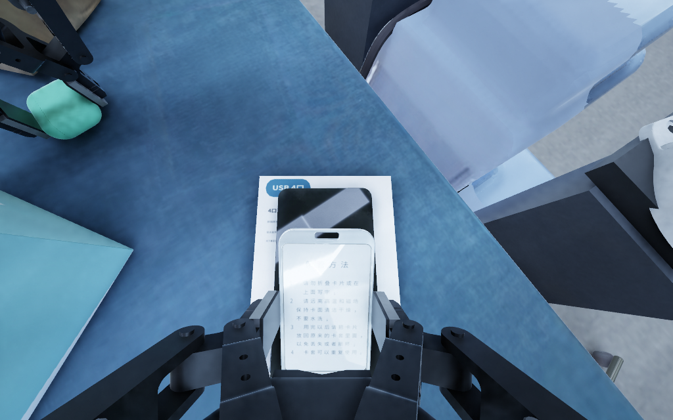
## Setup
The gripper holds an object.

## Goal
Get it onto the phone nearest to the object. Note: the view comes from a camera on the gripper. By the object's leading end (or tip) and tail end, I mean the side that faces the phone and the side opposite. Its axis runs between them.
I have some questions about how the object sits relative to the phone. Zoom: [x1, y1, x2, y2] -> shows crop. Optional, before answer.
[150, 40, 530, 420]
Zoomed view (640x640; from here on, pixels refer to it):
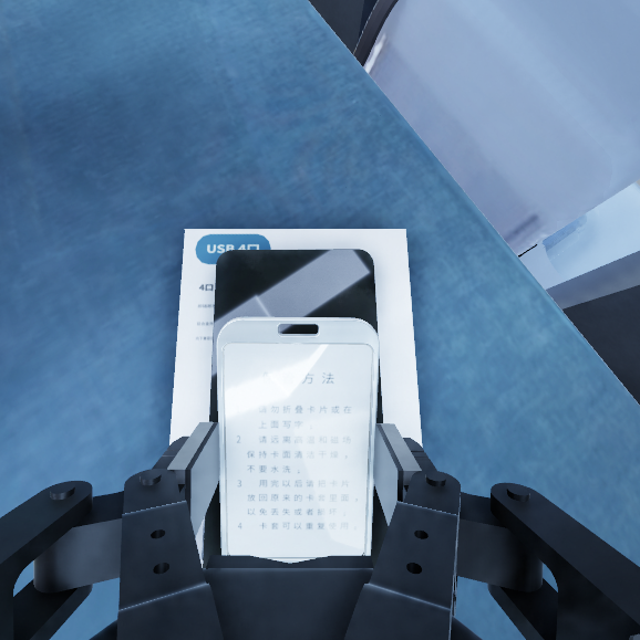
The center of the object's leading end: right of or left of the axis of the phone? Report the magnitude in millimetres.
Right, 0.5 mm
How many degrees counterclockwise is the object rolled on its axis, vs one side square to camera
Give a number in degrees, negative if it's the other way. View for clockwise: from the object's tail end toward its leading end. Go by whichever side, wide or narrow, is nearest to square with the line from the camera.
1.9
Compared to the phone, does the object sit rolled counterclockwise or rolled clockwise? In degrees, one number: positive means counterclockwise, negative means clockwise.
-1.4
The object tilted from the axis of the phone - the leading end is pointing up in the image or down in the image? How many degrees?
Up, 23.7 degrees
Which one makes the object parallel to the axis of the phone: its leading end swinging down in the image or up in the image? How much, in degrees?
Down, 23.7 degrees
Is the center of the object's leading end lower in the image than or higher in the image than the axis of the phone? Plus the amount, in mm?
Lower, 0.6 mm
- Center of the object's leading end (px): (297, 443)
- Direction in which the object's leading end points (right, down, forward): [-0.02, -0.16, 0.99]
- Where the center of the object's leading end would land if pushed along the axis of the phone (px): (298, 437)
